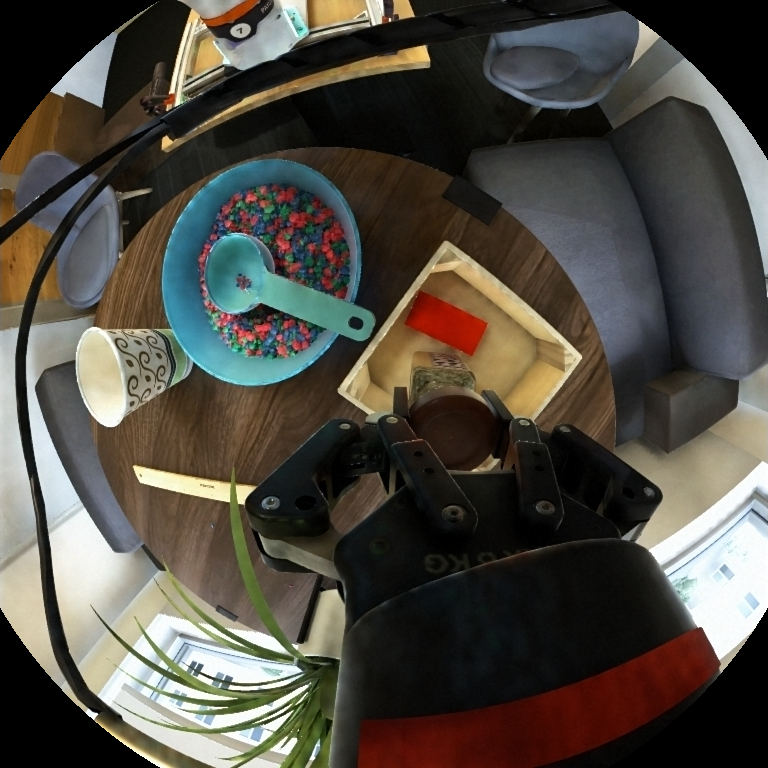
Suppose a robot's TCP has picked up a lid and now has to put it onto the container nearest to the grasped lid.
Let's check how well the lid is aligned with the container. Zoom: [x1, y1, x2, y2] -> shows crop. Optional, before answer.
[380, 340, 520, 480]
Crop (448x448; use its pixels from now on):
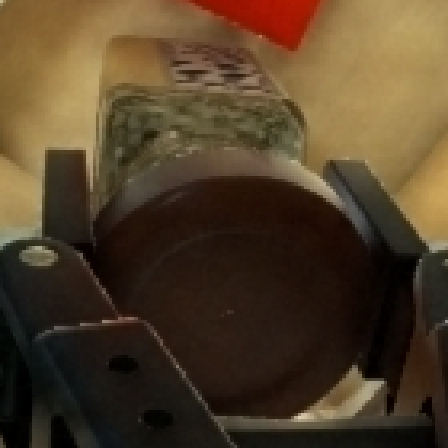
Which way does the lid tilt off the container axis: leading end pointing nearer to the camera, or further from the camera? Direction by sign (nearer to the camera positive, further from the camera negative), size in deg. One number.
7
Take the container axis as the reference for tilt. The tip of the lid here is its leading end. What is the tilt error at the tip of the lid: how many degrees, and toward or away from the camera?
7° toward the camera
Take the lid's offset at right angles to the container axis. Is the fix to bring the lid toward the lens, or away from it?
Away from the lens, 2.0 mm.
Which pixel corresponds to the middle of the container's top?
(206, 245)
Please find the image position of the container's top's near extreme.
(178, 146)
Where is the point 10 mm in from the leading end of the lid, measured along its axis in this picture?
(228, 315)
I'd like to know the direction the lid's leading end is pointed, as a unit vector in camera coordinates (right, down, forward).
[0.06, -0.36, 0.93]
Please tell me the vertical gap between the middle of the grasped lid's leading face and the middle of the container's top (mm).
21.7
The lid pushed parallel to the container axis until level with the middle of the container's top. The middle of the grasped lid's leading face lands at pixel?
(206, 234)
